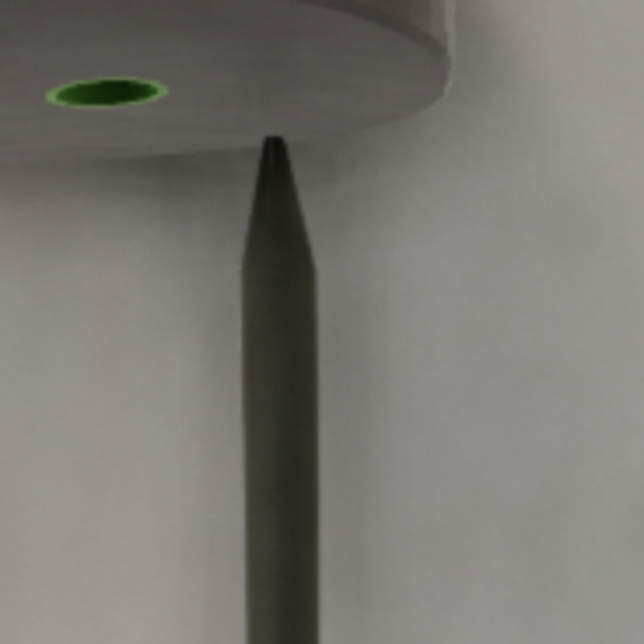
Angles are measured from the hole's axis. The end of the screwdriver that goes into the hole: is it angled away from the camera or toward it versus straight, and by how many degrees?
Away from the camera, 6°
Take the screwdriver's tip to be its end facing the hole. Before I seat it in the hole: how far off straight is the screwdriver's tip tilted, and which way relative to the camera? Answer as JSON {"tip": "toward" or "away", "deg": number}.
{"tip": "away", "deg": 6}
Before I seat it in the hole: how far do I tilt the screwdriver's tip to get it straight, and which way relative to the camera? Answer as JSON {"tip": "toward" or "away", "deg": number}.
{"tip": "toward", "deg": 6}
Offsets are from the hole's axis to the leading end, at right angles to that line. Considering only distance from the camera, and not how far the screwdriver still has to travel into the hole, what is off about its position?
It is too far from the camera
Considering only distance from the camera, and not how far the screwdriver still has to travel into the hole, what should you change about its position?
Move it closer to the camera
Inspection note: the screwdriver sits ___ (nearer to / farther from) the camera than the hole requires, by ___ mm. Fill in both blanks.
Farther from, 1 mm
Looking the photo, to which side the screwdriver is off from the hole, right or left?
Right
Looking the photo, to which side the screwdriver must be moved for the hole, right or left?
Left
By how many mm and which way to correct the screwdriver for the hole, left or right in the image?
8 mm left
